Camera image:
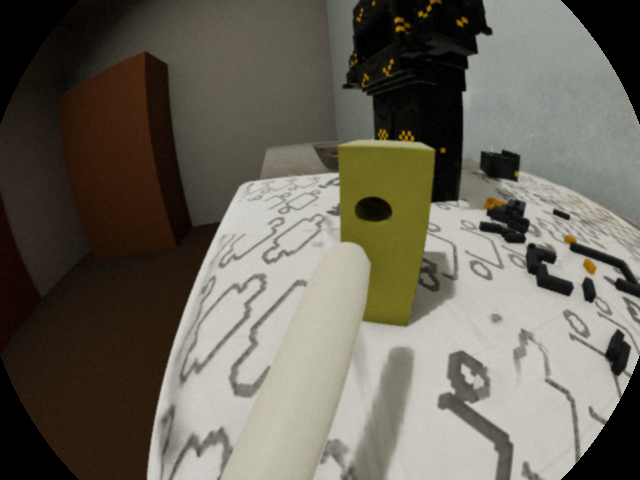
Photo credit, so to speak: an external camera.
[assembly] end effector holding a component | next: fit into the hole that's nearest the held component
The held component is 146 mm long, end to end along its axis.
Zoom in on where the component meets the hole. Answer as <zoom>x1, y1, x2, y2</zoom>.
<zoom>180, 110, 530, 460</zoom>
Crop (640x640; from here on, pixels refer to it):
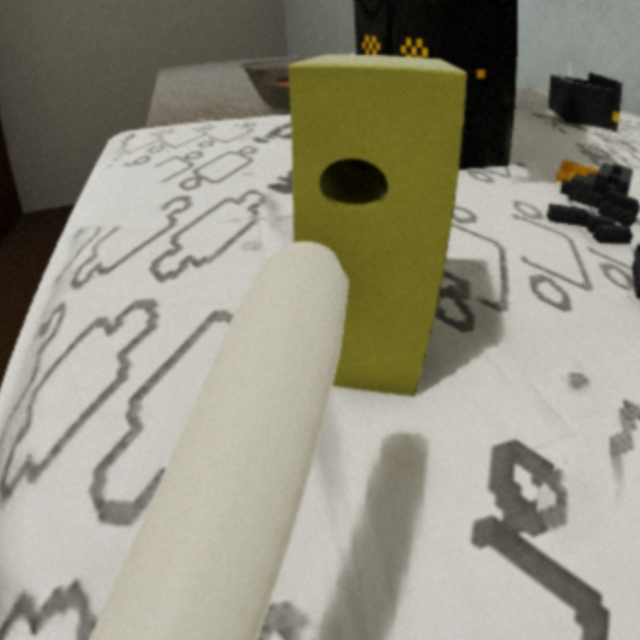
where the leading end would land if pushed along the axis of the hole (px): (343, 176)

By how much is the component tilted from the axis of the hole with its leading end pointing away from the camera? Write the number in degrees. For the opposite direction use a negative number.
-13

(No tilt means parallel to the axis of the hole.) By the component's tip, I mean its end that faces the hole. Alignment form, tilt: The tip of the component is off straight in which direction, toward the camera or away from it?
The tip is off straight by 13° toward the camera.
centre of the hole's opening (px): (353, 185)
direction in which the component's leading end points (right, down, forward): [0.29, -0.63, 0.72]
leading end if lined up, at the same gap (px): (325, 270)
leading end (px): (309, 256)
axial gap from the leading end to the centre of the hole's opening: 32.6 mm
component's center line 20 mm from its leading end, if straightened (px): (263, 362)

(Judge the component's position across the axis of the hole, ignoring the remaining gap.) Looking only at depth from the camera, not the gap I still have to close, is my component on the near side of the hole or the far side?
It's on the near side.

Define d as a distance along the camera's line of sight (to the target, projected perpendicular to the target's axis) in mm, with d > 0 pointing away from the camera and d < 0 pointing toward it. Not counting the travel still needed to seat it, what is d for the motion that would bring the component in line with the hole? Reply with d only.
1.1
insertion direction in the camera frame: [0.31, -0.44, 0.84]

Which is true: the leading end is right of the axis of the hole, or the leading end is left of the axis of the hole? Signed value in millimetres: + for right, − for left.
-2.5

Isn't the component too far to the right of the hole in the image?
No
